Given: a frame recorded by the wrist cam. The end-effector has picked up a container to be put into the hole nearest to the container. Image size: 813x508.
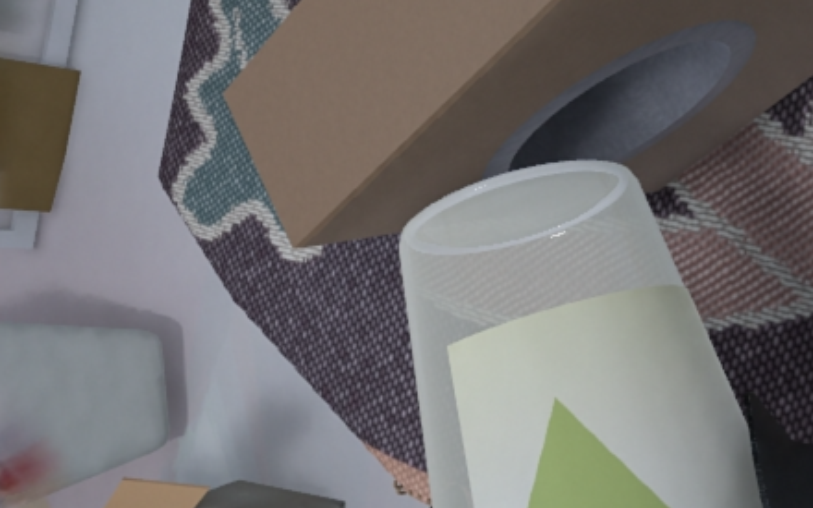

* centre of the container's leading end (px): [513, 205]
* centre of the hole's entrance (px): [621, 118]
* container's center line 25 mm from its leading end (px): [544, 309]
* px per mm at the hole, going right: 4.1
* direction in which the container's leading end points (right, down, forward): [-0.30, -0.89, 0.34]
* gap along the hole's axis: 7.9 mm
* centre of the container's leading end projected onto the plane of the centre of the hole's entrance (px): [497, 176]
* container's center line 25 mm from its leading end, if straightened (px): [565, 301]
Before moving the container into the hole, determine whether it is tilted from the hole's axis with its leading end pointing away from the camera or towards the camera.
away
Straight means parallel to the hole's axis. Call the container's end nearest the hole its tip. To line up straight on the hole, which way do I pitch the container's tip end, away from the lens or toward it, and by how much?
Toward the lens, 3°
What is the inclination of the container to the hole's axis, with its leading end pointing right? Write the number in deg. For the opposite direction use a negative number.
11
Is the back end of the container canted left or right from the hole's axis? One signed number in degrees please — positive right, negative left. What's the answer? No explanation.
-11
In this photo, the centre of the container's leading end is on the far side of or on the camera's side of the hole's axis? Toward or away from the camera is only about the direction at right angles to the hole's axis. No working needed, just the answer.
camera's side
